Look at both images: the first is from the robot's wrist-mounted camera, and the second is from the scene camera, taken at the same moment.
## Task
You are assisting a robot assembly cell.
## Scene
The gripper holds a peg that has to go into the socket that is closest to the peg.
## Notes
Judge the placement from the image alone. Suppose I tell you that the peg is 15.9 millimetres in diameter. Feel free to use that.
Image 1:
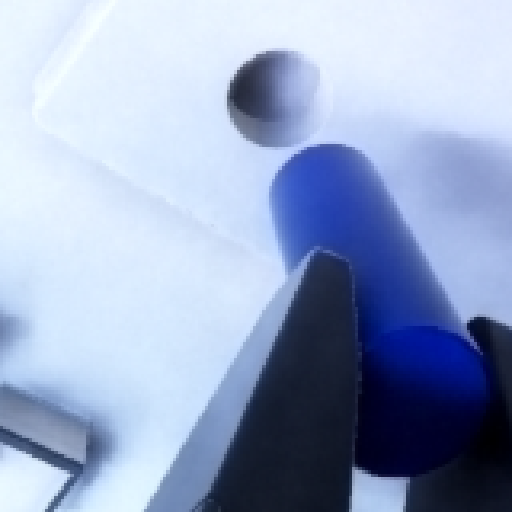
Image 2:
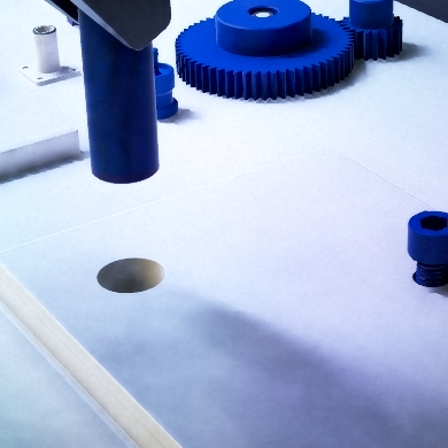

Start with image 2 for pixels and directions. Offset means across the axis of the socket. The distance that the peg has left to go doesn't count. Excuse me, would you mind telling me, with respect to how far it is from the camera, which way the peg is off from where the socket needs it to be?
Too near the camera
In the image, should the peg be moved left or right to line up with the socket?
Left
